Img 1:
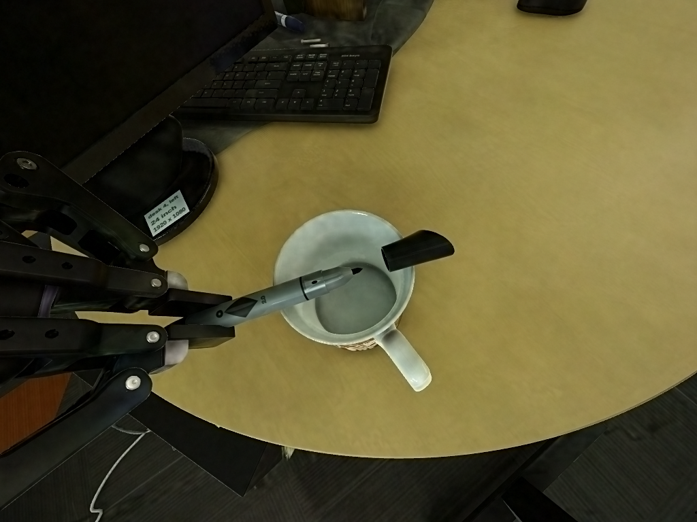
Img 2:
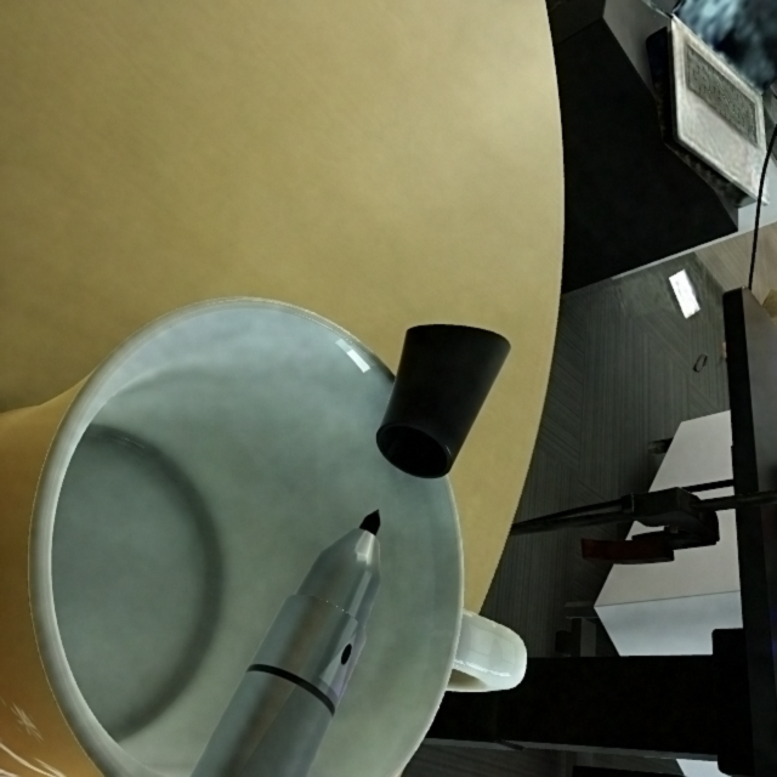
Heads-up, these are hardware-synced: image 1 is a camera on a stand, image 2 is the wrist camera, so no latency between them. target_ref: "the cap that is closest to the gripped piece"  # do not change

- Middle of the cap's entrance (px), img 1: (385, 259)
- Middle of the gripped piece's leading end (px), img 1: (363, 268)
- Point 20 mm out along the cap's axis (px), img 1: (353, 269)
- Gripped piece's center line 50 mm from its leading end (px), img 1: (285, 295)
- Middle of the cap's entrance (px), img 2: (413, 451)
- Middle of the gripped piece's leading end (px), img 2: (378, 508)
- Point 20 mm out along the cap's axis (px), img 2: (372, 531)
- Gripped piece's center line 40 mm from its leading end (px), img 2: (280, 712)
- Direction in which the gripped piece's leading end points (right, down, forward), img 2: [0.37, -0.67, 0.64]
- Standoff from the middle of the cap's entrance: 14.2 mm
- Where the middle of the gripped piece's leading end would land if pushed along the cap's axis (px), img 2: (407, 453)
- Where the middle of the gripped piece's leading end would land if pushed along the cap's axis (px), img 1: (385, 261)
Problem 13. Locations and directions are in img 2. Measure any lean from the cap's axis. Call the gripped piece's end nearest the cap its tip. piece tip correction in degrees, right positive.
2
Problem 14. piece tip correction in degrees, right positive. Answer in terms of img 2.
2
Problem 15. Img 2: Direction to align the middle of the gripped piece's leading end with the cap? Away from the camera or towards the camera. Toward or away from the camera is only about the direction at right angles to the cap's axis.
Towards
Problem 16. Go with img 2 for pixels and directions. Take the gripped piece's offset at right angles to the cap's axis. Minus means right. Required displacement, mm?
-0.8 mm
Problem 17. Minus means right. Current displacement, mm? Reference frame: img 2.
0.8 mm
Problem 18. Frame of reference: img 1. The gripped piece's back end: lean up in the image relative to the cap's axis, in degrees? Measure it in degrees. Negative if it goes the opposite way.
-1
